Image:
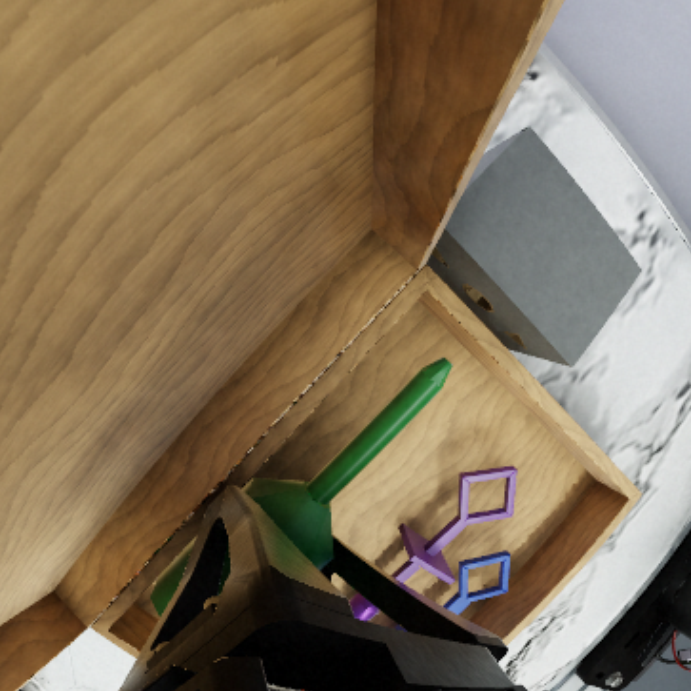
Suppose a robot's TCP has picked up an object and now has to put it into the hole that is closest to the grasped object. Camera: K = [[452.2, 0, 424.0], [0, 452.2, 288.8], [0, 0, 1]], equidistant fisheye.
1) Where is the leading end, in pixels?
[448, 360]
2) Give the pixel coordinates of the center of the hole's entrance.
[478, 298]
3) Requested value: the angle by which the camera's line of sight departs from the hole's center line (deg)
75
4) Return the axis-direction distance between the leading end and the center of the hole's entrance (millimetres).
22.5
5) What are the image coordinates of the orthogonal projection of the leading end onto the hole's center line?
[433, 349]
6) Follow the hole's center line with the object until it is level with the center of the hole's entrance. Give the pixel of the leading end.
[493, 308]
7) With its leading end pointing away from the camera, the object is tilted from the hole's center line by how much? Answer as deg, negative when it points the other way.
-5
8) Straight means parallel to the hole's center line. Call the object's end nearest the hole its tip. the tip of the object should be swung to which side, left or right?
left
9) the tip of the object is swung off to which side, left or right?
right
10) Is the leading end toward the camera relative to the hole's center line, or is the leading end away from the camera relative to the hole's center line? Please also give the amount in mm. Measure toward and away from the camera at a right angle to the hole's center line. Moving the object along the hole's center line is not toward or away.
Unclear from this view: somewhere between 5.0 mm toward and 5.0 mm away. I'd look again from closer, or from another side.
